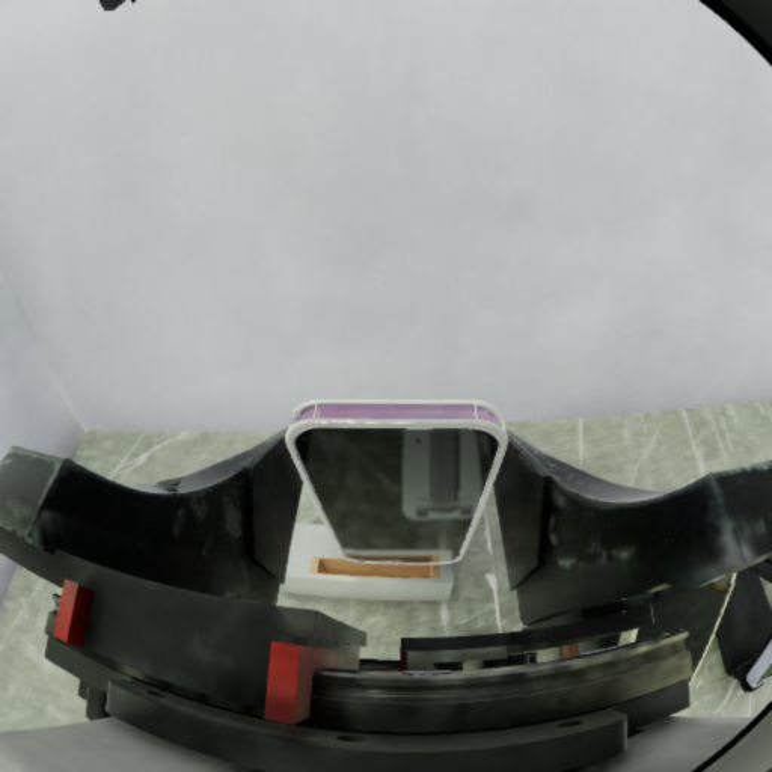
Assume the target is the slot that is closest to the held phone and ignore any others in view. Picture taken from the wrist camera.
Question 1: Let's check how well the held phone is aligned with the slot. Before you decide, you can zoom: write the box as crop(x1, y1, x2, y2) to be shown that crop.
crop(250, 260, 600, 610)
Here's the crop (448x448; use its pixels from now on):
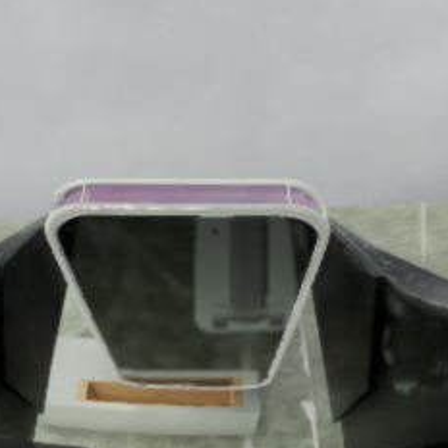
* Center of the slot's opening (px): [158, 394]
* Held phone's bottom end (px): [193, 380]
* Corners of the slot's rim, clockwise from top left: [88, 381], [232, 385], [232, 405], [85, 400]
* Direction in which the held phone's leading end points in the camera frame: [0.05, 0.68, 0.73]

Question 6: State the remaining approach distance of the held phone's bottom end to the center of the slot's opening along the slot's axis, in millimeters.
Hard to tell from this far: roughly 0 to 13 mm. A closer look would settle it.
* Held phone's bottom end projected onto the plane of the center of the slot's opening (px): [194, 386]
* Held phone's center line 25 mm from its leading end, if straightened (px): [191, 360]

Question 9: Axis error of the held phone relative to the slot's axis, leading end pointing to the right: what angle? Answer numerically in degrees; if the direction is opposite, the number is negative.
-1

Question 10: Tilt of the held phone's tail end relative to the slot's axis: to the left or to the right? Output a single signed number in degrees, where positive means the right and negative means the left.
1

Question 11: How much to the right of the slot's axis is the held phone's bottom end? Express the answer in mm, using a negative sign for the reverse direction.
19.2

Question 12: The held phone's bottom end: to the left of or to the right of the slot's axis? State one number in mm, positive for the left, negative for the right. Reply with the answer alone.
-19.2

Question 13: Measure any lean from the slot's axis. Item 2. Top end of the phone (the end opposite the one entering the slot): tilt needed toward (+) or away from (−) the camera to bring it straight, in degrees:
-6°
